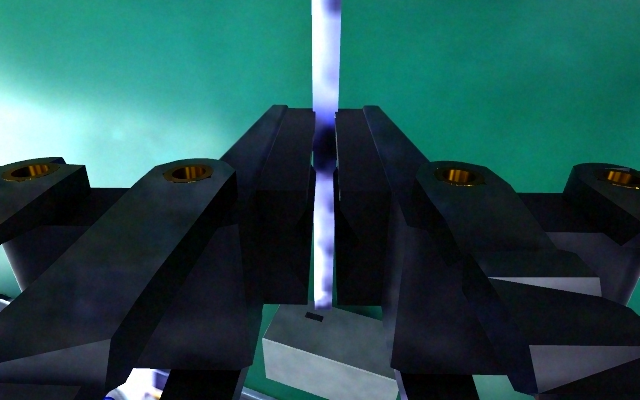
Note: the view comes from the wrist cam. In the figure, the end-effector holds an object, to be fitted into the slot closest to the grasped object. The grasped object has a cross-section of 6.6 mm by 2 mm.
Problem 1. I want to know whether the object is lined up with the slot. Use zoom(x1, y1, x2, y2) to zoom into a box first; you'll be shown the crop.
zoom(250, 240, 380, 370)
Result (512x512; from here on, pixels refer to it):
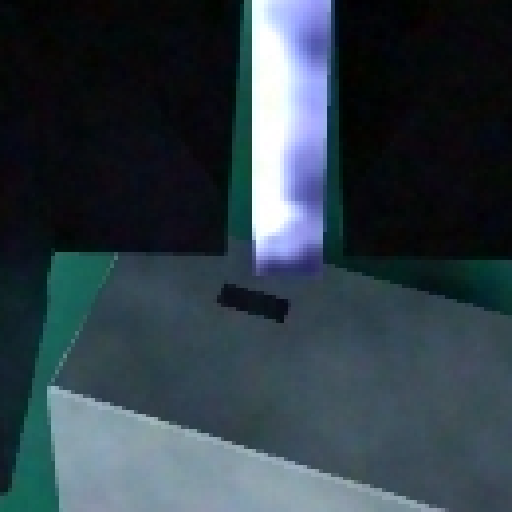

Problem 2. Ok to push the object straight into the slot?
Not yet. Roll the object 16° clockwise, as seen from its rear end. Shift the object 3.5 mm left and 3.8 mm to the far side. Then guide it straight in.
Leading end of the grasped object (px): x=288, y=267
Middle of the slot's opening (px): x=253, y=302
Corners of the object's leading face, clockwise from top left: x=255, y=258, x=322, y=260, x=322, y=276, x=254, y=274
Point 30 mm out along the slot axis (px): x=258, y=102
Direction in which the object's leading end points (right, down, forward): [0.00, 0.80, 0.59]
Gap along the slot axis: 10.9 mm
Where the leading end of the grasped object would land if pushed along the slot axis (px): x=285, y=334
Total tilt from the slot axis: 1°
